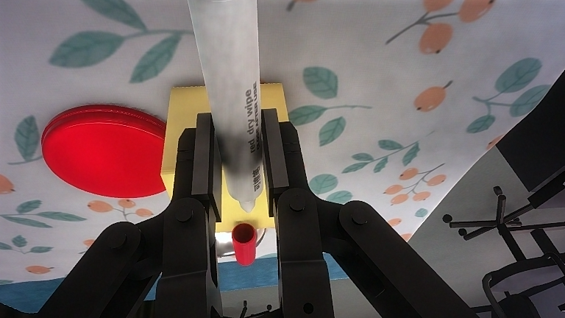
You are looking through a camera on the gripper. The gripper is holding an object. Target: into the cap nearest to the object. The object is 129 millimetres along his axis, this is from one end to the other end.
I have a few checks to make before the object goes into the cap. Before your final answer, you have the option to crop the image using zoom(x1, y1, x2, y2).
zoom(200, 180, 300, 280)
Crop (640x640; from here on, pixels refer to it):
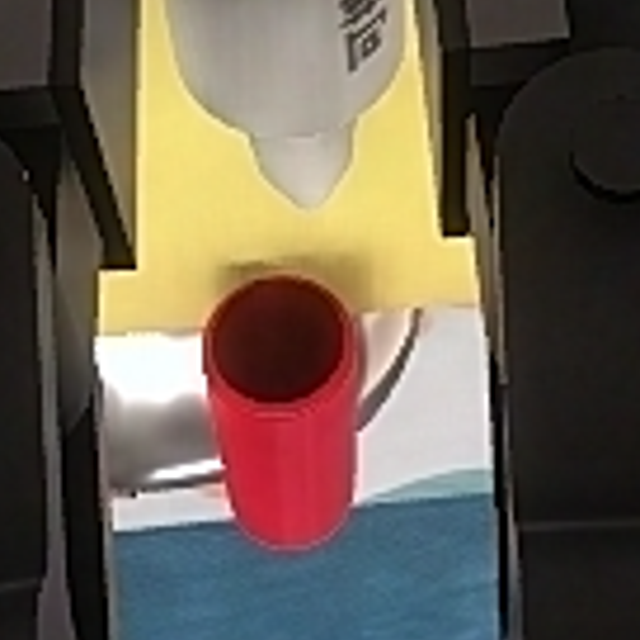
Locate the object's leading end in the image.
(310, 195)
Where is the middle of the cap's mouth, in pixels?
(278, 341)
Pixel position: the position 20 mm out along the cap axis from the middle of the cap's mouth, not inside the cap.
(269, 243)
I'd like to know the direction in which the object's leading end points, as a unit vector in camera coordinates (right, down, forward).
[-0.03, 0.59, 0.81]
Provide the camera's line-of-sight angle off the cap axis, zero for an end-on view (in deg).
26
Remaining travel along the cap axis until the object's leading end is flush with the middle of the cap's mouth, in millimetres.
34.2 mm
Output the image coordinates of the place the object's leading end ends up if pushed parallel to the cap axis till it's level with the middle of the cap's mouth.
(320, 370)
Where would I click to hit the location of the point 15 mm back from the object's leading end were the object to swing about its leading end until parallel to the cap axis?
(304, 101)
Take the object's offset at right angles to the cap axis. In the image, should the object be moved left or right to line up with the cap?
Left
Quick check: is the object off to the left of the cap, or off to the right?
It's off to the right.
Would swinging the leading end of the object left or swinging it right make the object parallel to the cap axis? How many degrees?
2° left
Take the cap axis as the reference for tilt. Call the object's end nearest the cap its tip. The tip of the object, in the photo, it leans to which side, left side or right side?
right
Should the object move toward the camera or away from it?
away
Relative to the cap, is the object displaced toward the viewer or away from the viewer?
Toward the viewer
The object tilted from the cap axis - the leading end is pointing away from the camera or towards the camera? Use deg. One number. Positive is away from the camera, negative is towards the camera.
3
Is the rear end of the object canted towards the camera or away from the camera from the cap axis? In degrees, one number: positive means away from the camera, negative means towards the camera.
-3
